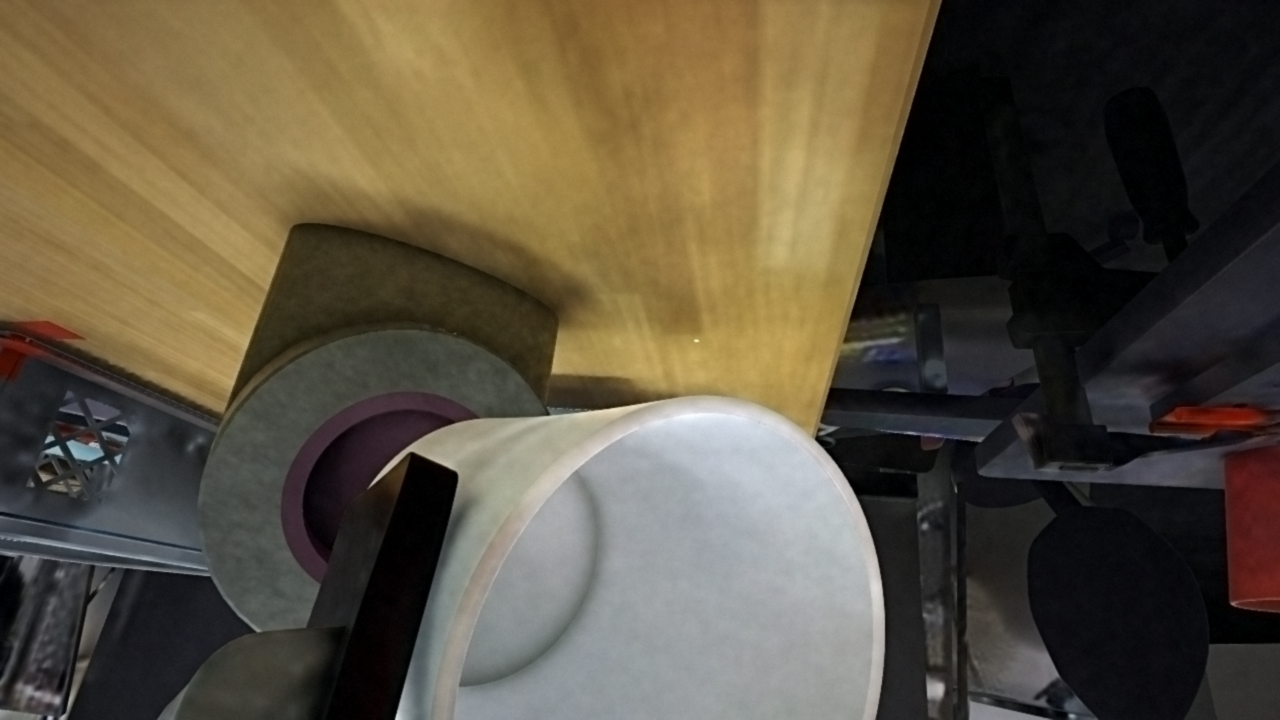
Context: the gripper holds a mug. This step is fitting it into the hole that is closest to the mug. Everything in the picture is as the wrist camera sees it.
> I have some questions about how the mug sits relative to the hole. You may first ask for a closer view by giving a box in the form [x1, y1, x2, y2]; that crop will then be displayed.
[220, 90, 850, 720]
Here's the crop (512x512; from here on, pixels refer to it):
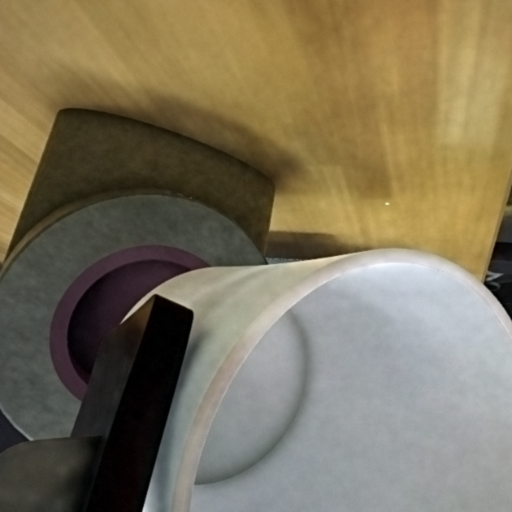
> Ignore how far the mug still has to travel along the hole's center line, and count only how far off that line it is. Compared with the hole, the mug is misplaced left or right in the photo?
Right
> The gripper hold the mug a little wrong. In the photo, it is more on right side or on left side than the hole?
Right side
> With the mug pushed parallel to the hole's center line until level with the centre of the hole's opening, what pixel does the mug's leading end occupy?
[156, 294]
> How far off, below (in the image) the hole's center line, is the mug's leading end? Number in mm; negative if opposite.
-16.5
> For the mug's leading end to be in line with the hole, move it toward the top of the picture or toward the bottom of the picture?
Down
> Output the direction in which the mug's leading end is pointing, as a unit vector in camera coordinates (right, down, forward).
[-0.55, 0.06, 0.84]
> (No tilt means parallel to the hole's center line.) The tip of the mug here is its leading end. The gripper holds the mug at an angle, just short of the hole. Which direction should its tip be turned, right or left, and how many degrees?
Right, 4.9 degrees
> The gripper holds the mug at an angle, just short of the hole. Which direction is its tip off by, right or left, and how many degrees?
Left, 4.9 degrees
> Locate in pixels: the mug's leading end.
[215, 375]
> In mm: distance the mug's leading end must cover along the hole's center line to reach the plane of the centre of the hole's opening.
96.9 mm
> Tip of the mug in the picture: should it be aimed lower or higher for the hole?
higher
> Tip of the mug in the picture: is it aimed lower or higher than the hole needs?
lower
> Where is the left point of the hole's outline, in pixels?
[67, 344]
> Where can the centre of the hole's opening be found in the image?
[149, 331]
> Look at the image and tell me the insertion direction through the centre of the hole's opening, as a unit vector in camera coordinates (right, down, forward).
[-0.48, -0.12, 0.87]
